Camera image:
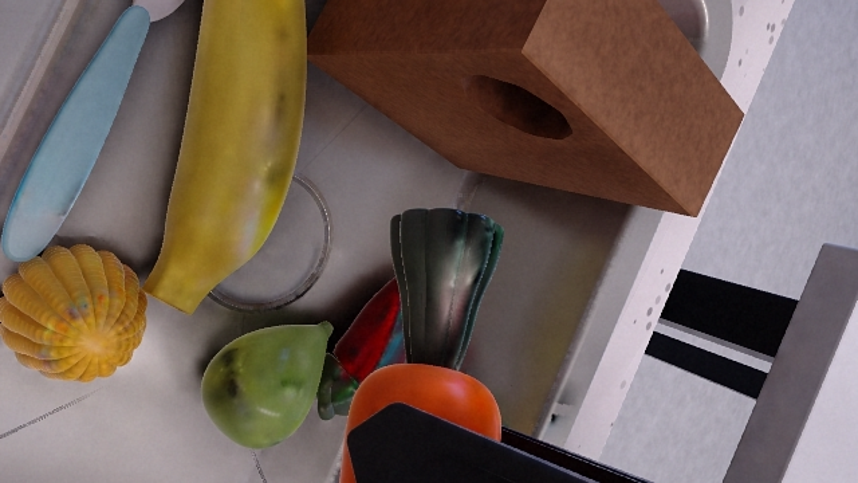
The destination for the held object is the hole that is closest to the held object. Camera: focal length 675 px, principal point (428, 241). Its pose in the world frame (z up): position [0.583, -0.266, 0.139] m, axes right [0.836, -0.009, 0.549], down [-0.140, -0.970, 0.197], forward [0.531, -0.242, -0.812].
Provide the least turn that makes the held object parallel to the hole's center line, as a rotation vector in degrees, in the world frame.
[17, -11, -8]
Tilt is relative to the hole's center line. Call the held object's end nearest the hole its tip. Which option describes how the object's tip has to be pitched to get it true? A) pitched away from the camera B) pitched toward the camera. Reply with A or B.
B
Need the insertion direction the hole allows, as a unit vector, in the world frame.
[0.55, 0.84, 0.00]
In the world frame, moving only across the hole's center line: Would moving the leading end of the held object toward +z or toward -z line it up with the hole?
-z
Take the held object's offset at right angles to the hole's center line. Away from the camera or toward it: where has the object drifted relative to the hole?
Toward it
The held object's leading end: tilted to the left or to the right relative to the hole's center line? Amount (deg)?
left, 18°
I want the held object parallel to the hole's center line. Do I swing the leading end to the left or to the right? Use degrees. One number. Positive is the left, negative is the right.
-18
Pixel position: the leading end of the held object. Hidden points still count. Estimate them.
(448, 220)
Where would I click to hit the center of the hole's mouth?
(515, 108)
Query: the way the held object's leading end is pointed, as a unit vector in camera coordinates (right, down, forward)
[0.14, -0.95, 0.28]
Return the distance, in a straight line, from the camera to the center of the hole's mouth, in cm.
16.6 cm
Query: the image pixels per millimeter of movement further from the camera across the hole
1.3
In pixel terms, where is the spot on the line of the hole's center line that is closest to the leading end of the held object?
(452, 234)
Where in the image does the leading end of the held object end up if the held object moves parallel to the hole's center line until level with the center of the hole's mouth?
(520, 77)
